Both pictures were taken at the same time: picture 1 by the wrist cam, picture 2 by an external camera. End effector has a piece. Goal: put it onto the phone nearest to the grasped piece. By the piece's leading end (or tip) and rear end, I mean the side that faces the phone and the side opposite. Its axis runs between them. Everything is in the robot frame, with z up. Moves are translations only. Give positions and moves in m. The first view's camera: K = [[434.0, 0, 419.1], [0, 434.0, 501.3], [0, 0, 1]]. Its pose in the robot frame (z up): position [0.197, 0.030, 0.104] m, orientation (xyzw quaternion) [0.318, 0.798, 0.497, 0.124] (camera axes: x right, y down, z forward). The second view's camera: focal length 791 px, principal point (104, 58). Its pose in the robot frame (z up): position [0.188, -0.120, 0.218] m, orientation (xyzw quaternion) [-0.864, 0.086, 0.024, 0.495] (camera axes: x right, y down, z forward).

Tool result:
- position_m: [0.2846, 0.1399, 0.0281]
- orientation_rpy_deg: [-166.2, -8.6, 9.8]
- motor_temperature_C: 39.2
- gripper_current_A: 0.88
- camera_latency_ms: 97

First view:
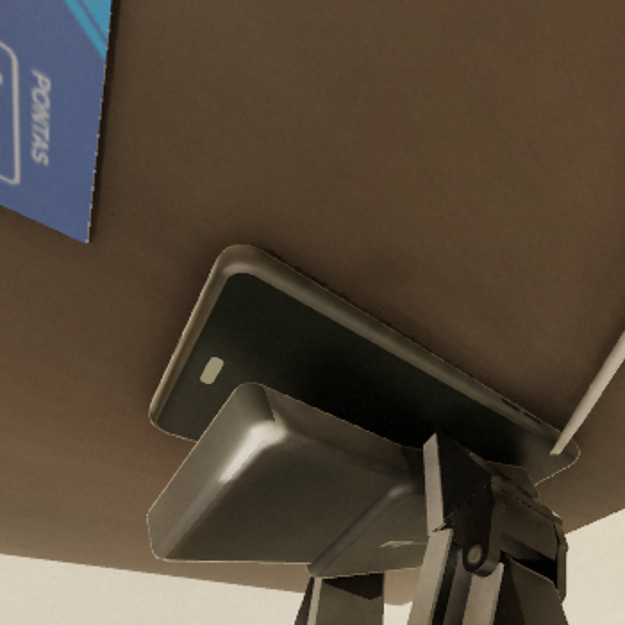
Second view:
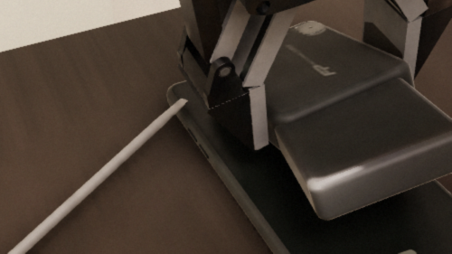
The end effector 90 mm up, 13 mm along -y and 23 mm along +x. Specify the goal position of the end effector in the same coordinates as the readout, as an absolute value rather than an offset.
[0.3076, 0.1269, 0.1181]
